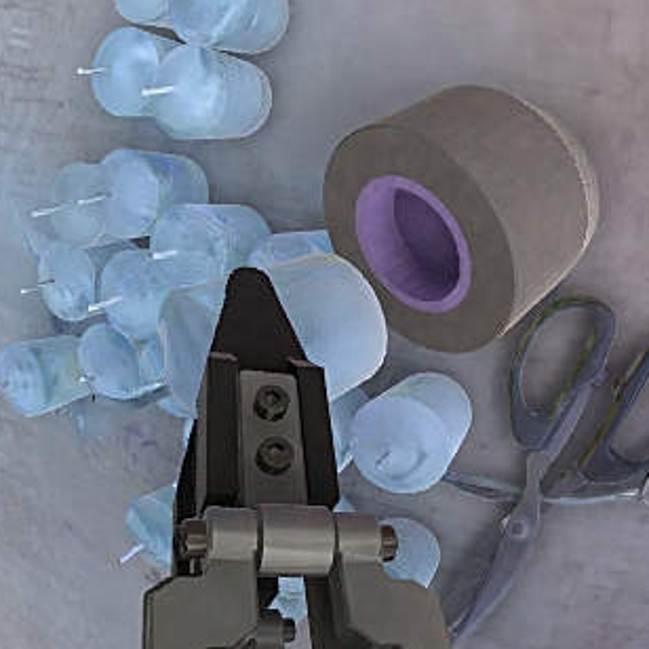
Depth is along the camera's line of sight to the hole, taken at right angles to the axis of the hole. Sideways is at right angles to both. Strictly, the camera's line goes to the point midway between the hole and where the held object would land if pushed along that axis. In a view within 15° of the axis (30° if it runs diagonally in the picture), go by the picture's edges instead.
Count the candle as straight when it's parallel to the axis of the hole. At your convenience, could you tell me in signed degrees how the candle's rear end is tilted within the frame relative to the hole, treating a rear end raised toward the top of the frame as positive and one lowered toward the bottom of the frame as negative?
+7.8°
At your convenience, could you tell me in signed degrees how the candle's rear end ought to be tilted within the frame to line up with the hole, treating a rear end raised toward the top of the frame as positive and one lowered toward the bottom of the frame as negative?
-7.8°
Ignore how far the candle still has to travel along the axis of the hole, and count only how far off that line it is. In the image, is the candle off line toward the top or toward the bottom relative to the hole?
Toward the bottom
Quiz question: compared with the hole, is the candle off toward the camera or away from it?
Toward it
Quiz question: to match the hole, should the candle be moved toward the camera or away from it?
Away from it
